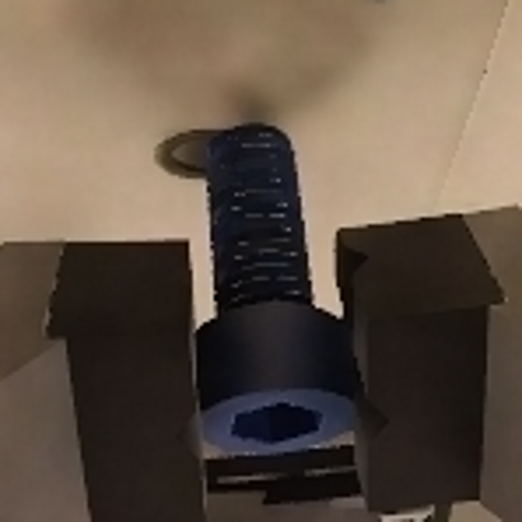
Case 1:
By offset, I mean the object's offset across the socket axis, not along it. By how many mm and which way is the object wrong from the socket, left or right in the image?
3.0 mm right

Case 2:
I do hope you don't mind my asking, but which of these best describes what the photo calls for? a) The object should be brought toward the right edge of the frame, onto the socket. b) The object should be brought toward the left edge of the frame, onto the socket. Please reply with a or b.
b

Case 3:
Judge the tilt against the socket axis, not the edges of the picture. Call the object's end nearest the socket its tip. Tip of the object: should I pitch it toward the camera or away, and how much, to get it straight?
Toward, 13°

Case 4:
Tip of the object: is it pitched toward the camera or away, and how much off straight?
Away, 13°

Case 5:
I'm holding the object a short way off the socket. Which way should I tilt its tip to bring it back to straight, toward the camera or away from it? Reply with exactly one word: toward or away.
toward

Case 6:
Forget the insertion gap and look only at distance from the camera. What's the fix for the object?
Move it away from the camera.

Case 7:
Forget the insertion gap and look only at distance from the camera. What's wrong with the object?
Too close to the camera.
